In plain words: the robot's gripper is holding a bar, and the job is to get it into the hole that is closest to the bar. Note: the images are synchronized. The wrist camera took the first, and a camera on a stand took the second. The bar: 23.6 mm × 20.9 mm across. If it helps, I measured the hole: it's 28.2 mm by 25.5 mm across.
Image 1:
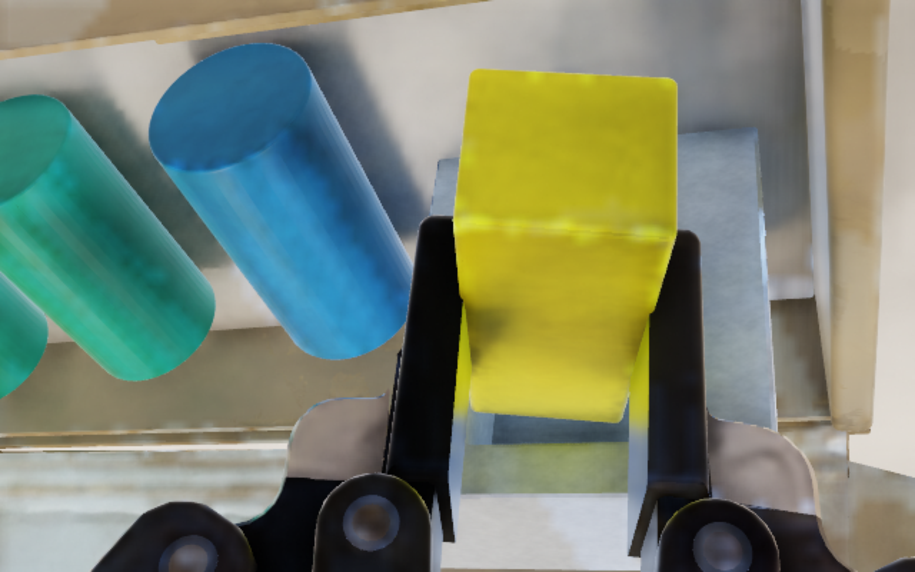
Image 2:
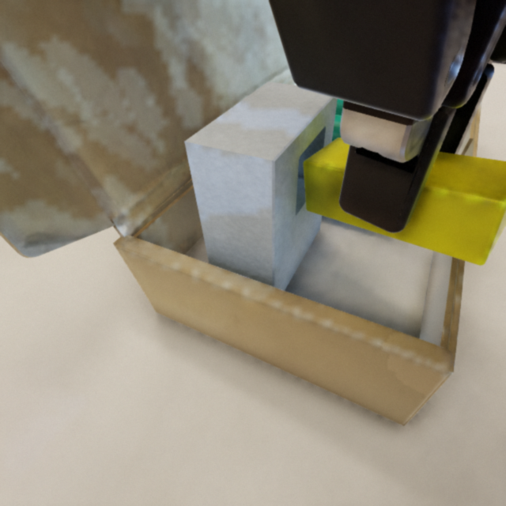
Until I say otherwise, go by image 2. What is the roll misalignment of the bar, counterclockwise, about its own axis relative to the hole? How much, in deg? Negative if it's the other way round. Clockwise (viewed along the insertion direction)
-0.3
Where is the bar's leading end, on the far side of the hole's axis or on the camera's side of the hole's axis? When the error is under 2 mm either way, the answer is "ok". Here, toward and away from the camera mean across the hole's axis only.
ok
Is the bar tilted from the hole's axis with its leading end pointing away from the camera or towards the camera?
away
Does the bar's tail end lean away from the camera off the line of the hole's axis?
no
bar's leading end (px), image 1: [549, 357]
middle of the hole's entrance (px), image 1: [554, 372]
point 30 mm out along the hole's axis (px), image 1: [511, 265]
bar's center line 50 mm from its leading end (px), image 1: [564, 195]
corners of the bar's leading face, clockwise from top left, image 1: [481, 293], [625, 303], [621, 425], [469, 413]
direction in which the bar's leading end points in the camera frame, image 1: [0.04, 0.44, 0.90]
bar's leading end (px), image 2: [321, 173]
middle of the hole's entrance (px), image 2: [310, 171]
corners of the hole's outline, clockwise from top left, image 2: [326, 124], [319, 181], [295, 217], [298, 157]
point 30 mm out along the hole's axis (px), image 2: [389, 188]
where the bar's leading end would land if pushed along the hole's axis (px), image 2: [310, 171]
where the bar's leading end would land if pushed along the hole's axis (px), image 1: [554, 371]
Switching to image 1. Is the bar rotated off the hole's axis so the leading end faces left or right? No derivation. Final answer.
left
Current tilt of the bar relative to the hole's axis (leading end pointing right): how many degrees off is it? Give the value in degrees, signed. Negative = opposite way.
-10.0
